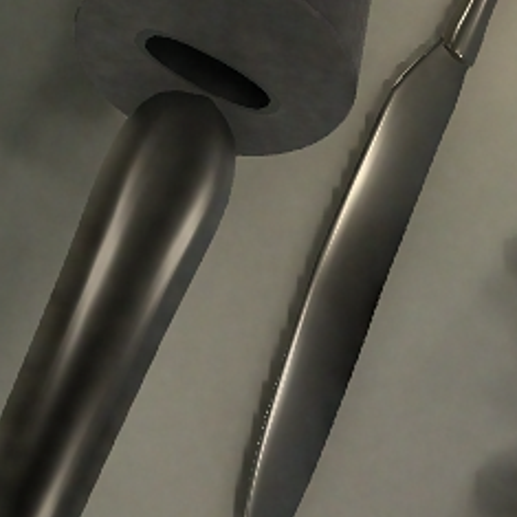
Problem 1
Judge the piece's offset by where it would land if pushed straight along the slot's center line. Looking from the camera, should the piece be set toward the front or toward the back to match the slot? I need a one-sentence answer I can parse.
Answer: It should be set toward the front.

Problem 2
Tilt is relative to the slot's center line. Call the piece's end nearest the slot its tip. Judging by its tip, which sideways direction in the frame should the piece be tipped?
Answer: Left
